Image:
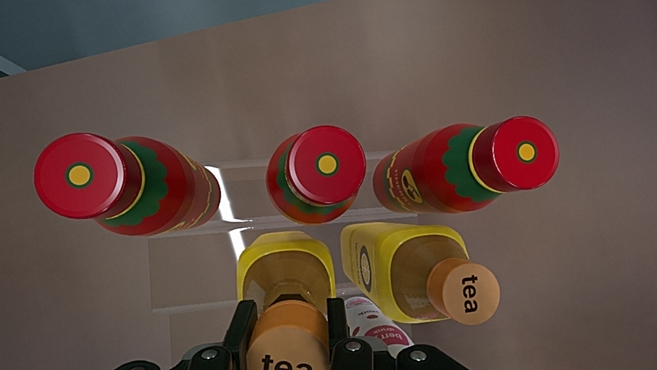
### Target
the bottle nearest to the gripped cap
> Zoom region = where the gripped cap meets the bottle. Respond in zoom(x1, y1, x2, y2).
zoom(220, 240, 350, 370)
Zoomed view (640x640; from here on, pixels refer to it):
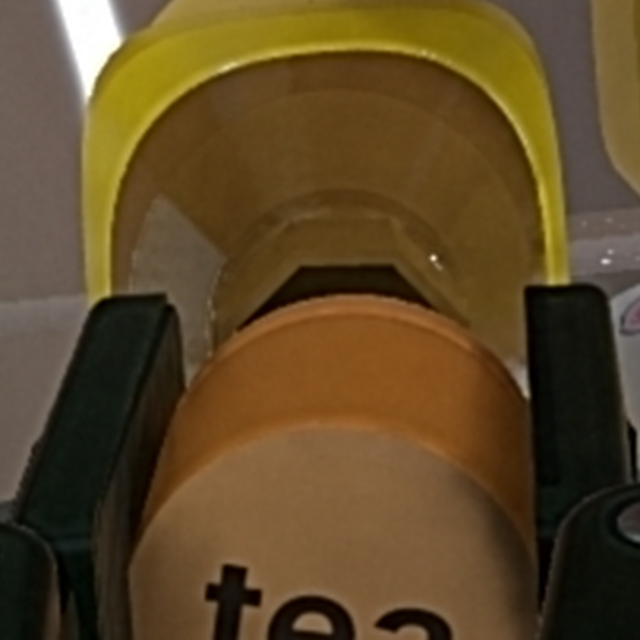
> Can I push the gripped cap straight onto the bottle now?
Not yet. Swing the gripped cap's back end 8 degrees to the right and 12 degrees nearer to the camera, pivoting on its leading end. Then push it straight on.
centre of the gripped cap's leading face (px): (356, 469)
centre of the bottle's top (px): (343, 377)
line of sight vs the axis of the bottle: 15 degrees
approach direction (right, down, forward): [-0.13, 0.07, 0.99]
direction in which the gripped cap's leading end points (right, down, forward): [-0.01, -0.15, 0.99]
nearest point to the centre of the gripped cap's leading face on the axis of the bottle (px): (353, 466)
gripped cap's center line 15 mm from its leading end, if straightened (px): (363, 534)
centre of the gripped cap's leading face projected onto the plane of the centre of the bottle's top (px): (345, 379)
